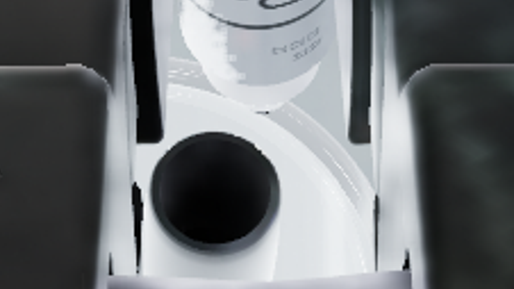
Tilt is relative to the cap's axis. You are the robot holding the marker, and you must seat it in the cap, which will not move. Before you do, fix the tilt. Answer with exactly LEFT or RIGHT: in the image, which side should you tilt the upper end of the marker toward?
RIGHT
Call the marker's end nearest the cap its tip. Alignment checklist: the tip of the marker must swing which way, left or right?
left
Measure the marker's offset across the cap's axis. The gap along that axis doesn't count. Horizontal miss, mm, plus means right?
4 mm
